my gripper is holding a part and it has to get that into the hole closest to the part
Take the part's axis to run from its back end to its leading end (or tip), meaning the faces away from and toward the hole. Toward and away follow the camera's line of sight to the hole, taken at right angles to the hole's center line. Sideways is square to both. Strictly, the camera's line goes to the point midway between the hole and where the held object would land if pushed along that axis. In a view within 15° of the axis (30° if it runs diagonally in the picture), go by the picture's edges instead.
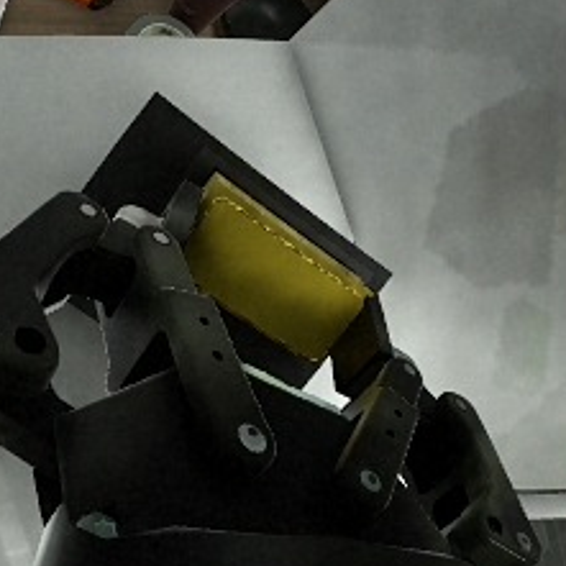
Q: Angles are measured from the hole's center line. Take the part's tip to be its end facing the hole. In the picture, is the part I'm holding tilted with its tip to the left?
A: No
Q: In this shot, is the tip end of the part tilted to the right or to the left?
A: It's tilted to the right.
